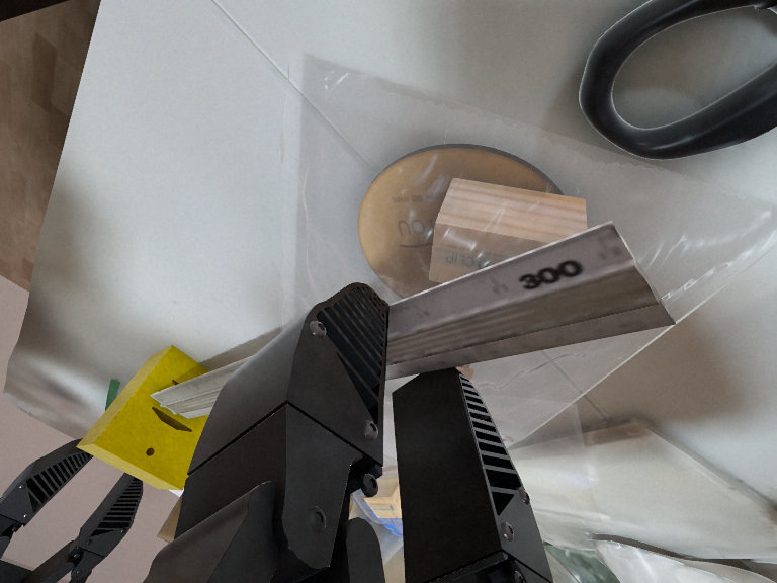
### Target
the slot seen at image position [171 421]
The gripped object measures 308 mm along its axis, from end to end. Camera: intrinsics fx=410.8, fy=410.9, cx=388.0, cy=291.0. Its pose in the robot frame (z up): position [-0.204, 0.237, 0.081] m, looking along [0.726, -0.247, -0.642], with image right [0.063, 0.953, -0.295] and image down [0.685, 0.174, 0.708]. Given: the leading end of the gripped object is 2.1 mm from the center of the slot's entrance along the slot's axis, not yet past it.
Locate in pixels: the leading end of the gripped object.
[168, 408]
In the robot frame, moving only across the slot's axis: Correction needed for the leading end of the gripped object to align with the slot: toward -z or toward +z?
+z
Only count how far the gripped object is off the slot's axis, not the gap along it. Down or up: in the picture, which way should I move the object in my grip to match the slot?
down
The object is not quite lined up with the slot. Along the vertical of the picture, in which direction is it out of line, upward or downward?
Upward
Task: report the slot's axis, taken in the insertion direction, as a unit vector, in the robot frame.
[0.61, -0.79, 0.00]
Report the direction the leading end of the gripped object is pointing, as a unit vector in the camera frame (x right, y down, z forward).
[-0.68, 0.28, 0.68]
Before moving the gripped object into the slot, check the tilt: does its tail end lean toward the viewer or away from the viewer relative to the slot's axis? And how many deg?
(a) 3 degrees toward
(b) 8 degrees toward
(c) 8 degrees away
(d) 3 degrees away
a
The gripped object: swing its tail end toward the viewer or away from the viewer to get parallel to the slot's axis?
Away
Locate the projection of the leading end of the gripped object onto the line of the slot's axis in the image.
[172, 421]
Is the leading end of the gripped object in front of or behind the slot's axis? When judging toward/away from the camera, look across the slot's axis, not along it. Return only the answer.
In front
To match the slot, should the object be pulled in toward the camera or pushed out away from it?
Pushed out
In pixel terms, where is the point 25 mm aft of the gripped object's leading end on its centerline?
[180, 404]
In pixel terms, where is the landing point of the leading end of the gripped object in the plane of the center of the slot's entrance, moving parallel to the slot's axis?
[167, 408]
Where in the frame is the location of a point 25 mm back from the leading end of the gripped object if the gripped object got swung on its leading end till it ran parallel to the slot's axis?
[182, 404]
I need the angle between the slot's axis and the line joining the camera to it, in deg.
20
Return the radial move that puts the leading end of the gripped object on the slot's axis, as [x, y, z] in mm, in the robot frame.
[6.0, 4.6, 6.4]
